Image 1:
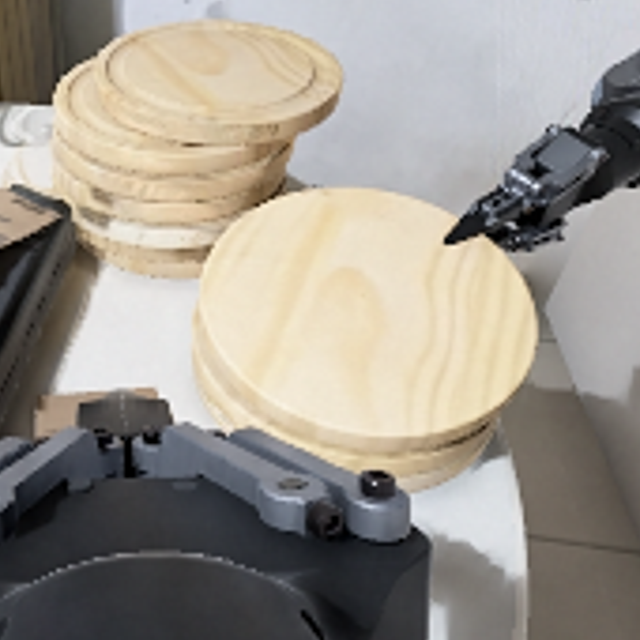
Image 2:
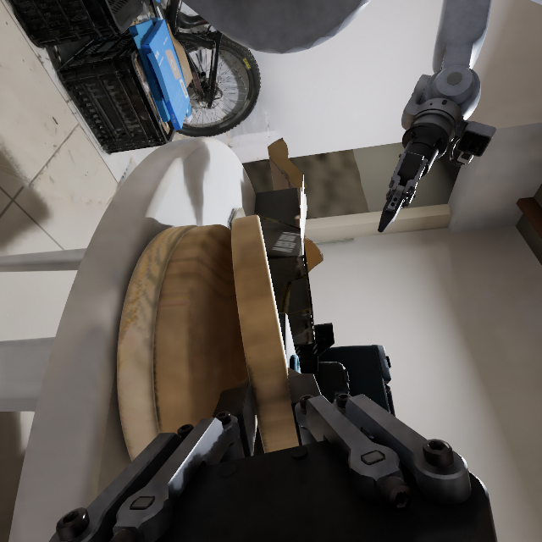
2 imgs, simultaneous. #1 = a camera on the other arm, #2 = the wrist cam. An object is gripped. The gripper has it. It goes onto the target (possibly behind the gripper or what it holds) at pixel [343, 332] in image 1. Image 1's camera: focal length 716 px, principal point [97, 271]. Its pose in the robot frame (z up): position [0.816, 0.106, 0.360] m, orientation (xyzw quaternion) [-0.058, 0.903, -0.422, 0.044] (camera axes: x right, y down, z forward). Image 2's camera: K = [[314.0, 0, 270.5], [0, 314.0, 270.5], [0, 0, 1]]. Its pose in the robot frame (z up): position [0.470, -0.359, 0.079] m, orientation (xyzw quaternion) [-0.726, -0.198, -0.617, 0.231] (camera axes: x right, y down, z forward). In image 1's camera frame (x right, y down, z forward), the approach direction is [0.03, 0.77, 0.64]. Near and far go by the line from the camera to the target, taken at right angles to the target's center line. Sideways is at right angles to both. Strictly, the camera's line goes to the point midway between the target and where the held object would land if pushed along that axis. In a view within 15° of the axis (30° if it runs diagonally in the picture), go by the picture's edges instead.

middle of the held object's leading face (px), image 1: [355, 311]
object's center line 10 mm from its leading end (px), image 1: [358, 301]
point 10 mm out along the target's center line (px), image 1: [346, 321]
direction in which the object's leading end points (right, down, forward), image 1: [0.10, 0.66, 0.74]
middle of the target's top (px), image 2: [237, 347]
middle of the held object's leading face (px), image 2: [259, 345]
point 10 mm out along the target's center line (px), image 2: [248, 347]
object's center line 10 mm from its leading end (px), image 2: [271, 342]
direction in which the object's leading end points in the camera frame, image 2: [-0.98, 0.19, 0.00]
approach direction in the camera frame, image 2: [-0.99, 0.09, 0.13]
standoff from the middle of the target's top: 19.5 mm
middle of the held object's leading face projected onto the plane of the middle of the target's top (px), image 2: [235, 346]
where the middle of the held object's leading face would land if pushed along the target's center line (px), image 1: [350, 332]
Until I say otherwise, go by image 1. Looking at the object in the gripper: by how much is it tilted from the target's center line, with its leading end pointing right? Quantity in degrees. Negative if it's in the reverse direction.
0
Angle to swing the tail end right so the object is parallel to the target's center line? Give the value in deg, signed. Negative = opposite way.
0
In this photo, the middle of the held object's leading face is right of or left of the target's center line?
right
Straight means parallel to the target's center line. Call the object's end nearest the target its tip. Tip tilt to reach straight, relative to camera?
9° toward the camera.
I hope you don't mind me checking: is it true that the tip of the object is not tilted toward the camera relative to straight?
Yes
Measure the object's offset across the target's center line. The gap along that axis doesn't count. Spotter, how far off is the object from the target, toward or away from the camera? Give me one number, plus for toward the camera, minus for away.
-2.0 mm
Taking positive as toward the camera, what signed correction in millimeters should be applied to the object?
+2.0 mm
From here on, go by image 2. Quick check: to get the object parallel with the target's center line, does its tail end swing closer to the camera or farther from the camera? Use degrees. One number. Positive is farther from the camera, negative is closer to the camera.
-6
